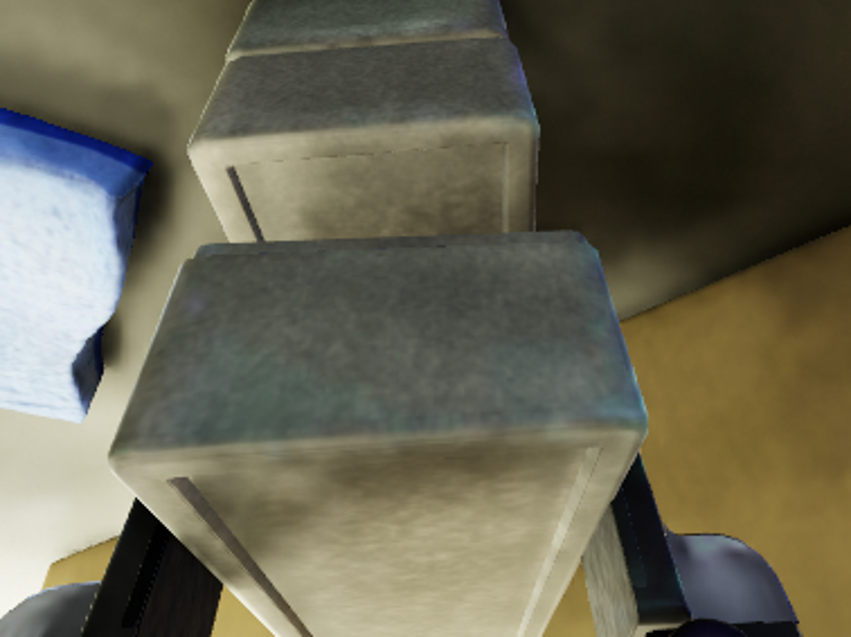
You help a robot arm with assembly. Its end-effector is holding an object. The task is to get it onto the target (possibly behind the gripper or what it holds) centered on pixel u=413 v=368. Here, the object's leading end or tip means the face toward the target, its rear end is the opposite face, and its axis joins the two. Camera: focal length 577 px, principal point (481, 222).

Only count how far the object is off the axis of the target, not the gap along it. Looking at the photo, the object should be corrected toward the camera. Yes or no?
Yes

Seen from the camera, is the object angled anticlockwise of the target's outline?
No

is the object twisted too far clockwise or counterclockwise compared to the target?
clockwise
